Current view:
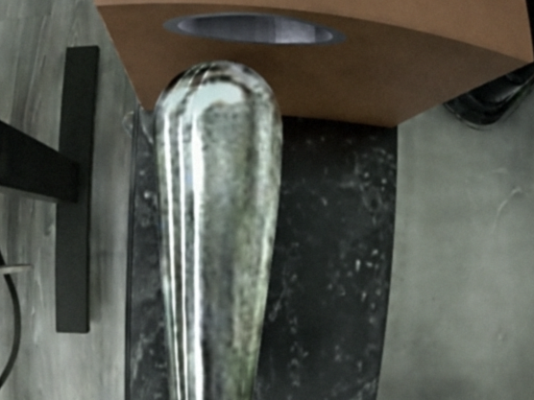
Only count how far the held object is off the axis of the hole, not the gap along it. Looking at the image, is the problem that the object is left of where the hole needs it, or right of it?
It's left of it.
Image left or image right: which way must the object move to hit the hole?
Image right
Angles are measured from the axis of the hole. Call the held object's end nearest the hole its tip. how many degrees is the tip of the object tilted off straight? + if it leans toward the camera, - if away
-5°
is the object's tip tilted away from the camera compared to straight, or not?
yes
